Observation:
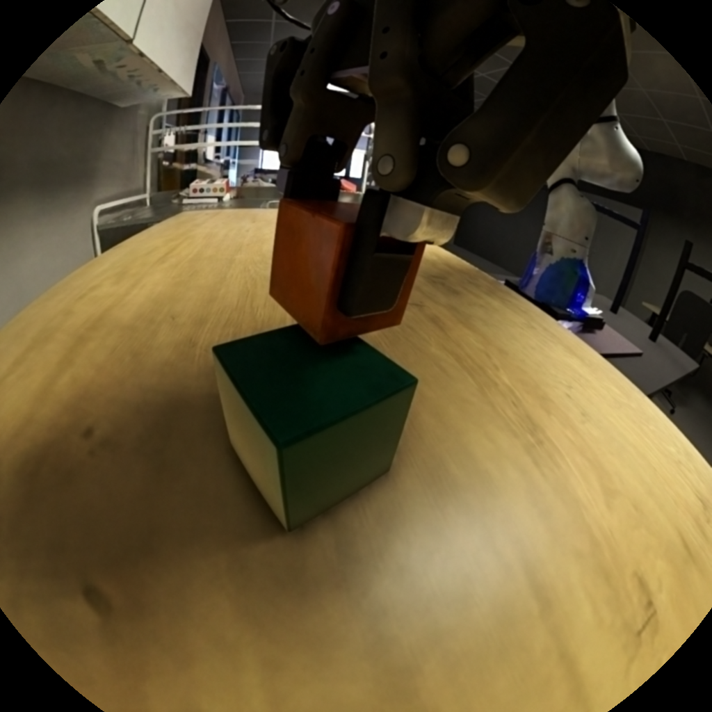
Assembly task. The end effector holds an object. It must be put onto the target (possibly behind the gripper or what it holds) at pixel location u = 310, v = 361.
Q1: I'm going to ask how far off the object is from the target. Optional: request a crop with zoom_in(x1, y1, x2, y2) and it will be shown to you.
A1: zoom_in(160, 170, 520, 530)
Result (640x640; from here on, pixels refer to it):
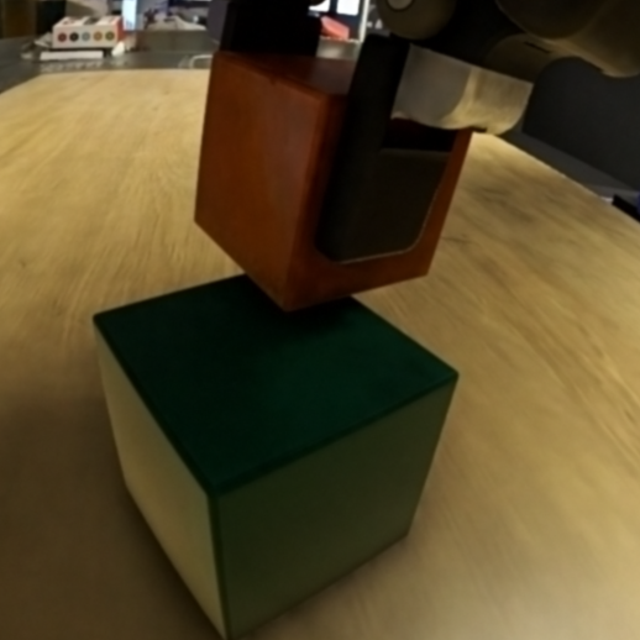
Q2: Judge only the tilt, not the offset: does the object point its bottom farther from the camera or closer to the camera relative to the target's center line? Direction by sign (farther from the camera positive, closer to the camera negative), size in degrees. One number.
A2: 3
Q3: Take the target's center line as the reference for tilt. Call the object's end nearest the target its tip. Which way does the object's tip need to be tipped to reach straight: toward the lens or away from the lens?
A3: Toward the lens, by 3°.
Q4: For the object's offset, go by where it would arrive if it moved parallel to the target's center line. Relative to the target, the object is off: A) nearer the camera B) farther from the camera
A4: B
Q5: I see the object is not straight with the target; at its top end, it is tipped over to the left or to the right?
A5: It is tipped to the right.
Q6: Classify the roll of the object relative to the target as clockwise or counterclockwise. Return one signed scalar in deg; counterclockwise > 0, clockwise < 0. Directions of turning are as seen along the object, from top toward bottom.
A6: 0
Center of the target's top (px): (267, 340)
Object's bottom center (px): (308, 248)
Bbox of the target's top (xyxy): [89, 257, 464, 494]
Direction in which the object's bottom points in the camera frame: [-0.21, 0.80, 0.57]
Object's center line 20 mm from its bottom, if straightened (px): (318, 161)
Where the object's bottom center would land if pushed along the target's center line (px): (306, 267)
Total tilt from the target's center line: 5°
